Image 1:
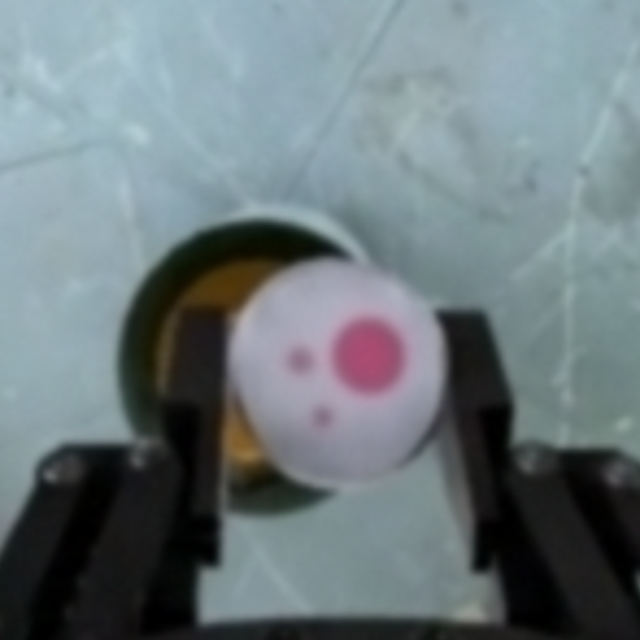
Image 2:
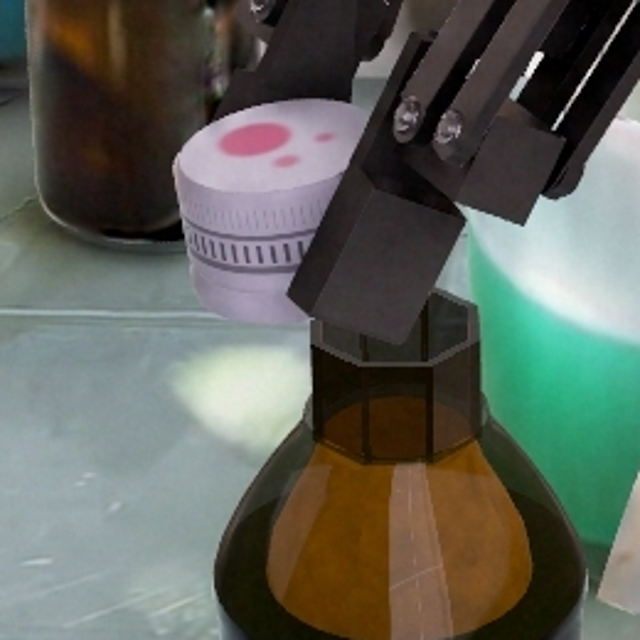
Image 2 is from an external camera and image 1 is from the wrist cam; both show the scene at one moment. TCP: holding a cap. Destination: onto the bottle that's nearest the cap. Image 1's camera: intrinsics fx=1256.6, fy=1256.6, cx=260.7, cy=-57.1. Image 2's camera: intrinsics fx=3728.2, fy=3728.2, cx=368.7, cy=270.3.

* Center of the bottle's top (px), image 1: [244, 411]
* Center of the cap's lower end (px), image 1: [330, 363]
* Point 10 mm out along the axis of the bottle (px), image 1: [239, 427]
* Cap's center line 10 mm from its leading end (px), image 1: [335, 368]
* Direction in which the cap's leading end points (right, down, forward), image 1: [-0.01, 0.27, 0.96]
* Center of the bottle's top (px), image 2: [395, 324]
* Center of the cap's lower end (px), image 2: [302, 269]
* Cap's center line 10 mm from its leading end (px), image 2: [290, 202]
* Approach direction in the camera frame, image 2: [0.02, 0.88, 0.48]
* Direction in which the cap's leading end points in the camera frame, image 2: [0.15, 0.88, 0.46]
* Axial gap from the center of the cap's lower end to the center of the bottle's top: 4 mm
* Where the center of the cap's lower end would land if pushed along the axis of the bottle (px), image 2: [303, 295]
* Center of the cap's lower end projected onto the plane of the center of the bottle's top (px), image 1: [330, 359]
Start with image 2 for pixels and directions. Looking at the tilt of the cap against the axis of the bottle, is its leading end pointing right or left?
Right
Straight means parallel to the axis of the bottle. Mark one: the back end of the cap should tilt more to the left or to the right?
right
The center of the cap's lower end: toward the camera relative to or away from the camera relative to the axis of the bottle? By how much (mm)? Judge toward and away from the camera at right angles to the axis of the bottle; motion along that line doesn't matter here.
8 mm away
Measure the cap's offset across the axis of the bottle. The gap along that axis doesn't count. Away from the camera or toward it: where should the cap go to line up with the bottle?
Toward it
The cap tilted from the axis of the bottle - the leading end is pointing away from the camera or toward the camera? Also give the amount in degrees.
1 deg toward
